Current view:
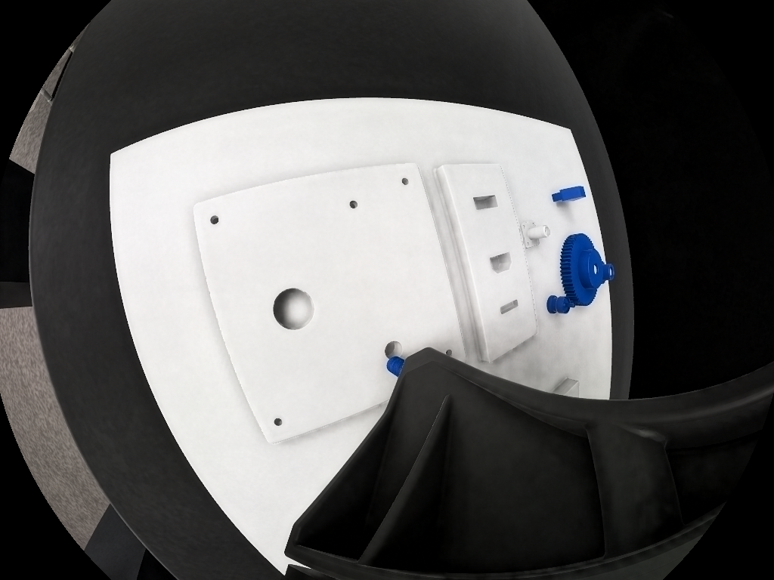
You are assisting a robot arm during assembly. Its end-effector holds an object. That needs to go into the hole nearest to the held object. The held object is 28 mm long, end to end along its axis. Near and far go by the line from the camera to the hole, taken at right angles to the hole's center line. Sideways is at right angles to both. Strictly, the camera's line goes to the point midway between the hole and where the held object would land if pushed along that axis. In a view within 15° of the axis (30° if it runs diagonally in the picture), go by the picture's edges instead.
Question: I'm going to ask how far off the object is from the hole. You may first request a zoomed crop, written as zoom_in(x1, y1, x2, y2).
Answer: zoom_in(340, 310, 440, 410)
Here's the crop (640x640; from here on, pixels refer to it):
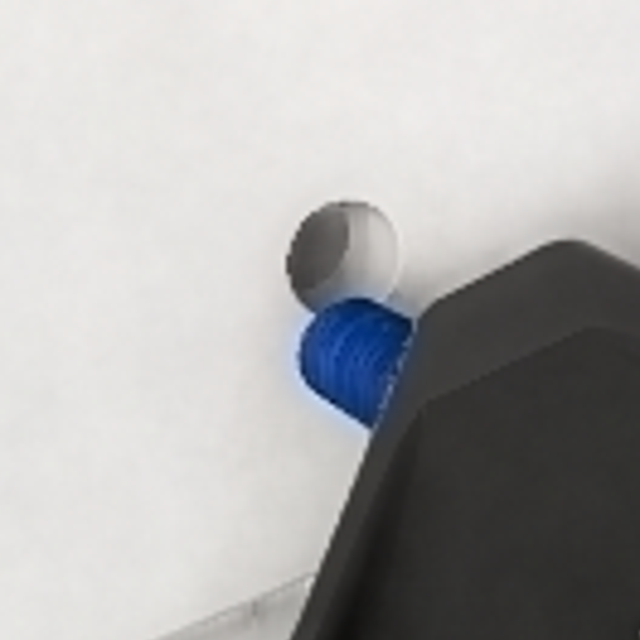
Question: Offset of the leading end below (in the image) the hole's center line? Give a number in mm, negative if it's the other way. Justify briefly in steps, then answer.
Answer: Leading end at (348, 348), hole at (346, 260)
Gap along the axis ≈ 2.5 mm
Pushed straight in, it lands at (334, 340)
Its miss has a component of 76.1 px toward the bottom of the picture
Scale that way ≈ 13.54 px/mm
Offset = 76.1 / 13.54 = 5.6 mm
Answer: 5.6
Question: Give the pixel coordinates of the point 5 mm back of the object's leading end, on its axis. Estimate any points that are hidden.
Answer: (378, 366)
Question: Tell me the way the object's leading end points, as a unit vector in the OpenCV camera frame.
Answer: [-0.39, -0.01, 0.92]
